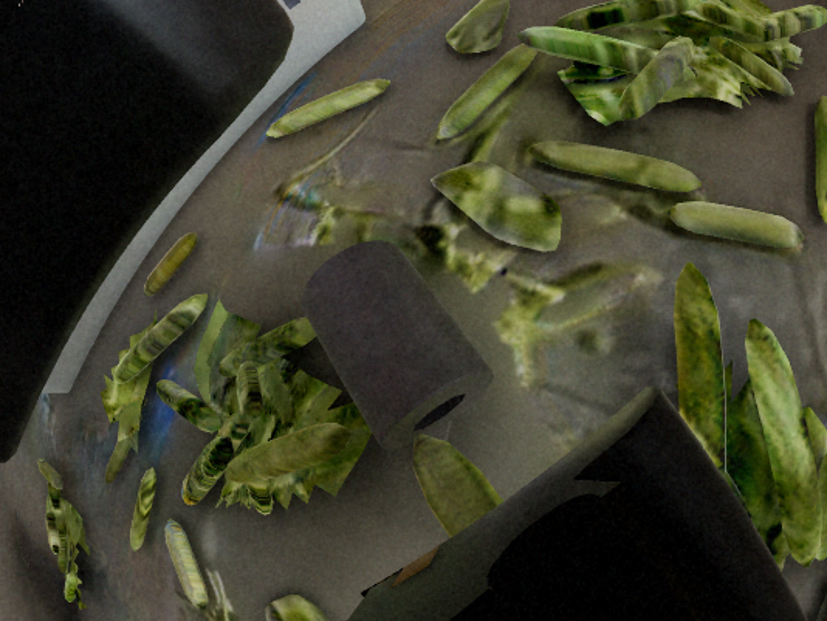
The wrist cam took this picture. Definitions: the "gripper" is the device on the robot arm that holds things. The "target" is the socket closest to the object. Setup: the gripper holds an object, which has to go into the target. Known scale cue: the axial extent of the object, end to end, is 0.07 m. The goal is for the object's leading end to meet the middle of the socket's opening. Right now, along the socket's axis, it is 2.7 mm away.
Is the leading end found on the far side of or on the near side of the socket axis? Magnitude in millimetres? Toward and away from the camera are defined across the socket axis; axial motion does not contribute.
near side, 4.7 mm
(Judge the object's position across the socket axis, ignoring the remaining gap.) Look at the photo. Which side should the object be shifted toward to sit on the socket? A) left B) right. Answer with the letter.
B
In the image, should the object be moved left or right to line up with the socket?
Right
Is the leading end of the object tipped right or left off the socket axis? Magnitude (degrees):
left, 1.1°
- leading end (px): (417, 436)
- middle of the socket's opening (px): (439, 412)
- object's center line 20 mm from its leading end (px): (471, 512)
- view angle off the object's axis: 79.1°
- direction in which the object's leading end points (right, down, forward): [-0.57, -0.75, 0.34]
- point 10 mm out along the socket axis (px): (463, 448)
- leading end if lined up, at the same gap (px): (445, 422)
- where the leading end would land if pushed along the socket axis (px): (410, 425)
